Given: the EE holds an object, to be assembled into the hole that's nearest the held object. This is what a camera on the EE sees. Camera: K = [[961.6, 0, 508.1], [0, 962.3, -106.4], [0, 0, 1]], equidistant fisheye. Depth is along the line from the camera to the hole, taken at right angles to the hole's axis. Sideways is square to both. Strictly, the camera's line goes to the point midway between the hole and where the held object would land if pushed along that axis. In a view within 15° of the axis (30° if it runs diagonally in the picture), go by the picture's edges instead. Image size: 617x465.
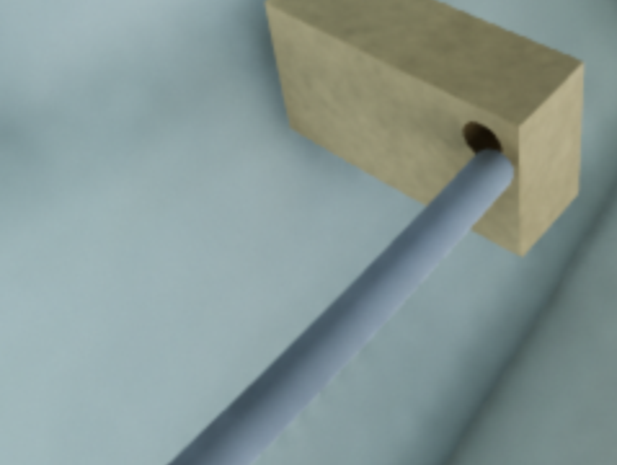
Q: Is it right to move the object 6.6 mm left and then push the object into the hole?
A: Not yet. Swing the object's rear end 2.1° left and 5.1° to the far side, pivoting on its leading end. Then make that move, and guide it straight in.
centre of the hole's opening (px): (482, 141)
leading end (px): (497, 163)
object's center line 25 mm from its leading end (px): (442, 224)
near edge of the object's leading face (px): (507, 154)
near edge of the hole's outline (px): (492, 131)
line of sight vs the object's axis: 51.1°
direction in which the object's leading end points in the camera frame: [0.51, -0.38, 0.77]
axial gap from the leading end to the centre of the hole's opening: 1.7 mm
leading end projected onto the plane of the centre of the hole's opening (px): (501, 159)
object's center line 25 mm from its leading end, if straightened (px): (435, 225)
